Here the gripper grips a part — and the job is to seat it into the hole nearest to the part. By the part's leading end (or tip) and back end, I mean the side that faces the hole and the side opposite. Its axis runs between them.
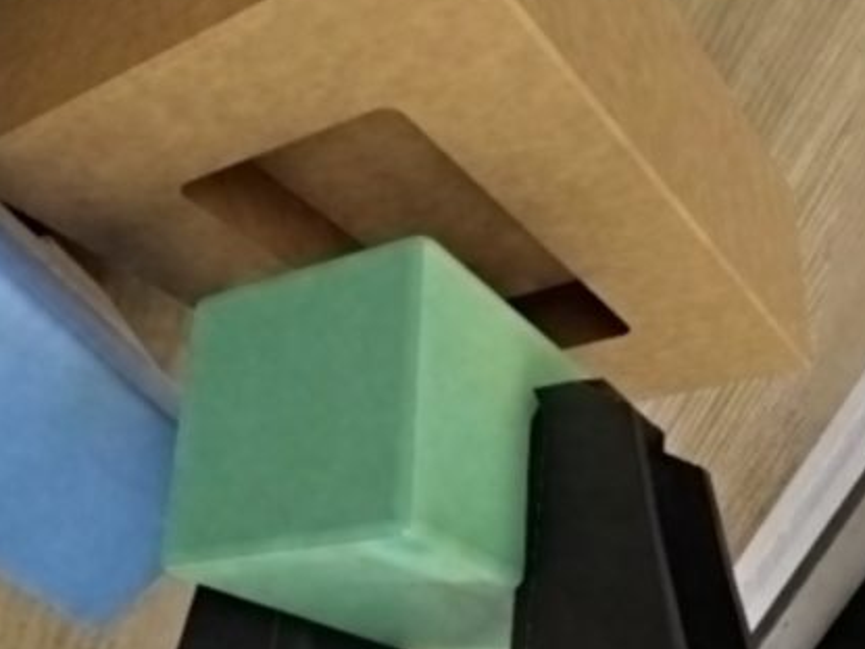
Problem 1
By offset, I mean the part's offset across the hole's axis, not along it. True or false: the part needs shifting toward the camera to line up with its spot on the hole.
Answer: False

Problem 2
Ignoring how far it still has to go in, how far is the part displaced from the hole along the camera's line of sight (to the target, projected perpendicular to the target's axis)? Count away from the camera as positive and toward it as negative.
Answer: -2.7 mm

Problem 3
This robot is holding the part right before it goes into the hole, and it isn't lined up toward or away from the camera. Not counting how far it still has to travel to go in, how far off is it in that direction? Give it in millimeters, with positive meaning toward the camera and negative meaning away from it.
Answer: +2.7 mm

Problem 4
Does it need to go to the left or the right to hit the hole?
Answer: left

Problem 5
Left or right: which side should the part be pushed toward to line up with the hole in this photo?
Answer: left
